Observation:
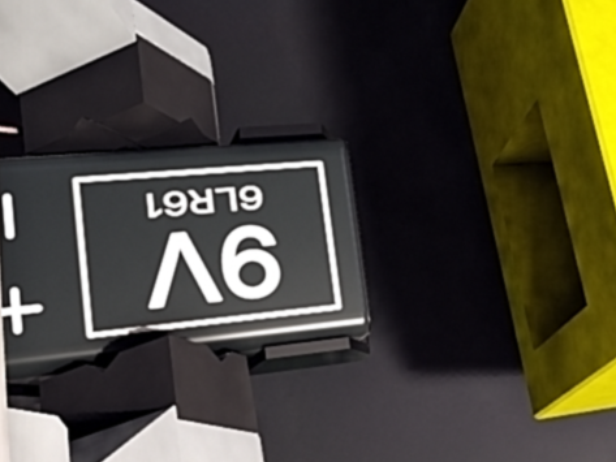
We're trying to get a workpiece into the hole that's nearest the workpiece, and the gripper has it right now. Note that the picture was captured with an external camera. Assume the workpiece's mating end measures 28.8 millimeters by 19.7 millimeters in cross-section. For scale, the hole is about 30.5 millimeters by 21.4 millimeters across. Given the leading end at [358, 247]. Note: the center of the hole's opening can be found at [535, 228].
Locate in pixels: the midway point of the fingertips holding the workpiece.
[197, 276]
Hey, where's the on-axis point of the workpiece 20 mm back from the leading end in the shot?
[202, 261]
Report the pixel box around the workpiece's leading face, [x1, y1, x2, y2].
[335, 139, 382, 360]
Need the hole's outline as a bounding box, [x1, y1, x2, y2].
[492, 99, 587, 351]
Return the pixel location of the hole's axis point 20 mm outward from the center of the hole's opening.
[400, 240]
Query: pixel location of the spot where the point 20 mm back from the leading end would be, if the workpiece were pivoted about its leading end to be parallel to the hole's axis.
[203, 260]
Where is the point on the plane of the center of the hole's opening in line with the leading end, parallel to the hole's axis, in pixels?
[536, 231]
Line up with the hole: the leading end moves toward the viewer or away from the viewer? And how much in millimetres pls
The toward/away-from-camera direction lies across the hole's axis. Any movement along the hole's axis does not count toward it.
0 mm
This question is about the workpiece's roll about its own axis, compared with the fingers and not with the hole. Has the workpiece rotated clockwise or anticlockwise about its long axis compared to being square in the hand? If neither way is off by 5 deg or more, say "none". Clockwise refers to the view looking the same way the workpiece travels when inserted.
Clockwise
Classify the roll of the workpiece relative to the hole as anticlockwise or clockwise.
Clockwise
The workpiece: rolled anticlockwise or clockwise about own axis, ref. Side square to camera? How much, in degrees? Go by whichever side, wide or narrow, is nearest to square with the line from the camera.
11 deg anticlockwise
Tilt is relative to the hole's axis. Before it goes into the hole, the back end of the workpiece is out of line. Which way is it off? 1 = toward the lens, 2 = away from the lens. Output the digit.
2
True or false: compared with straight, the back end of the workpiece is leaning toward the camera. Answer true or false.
false
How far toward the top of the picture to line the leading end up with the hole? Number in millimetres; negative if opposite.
0
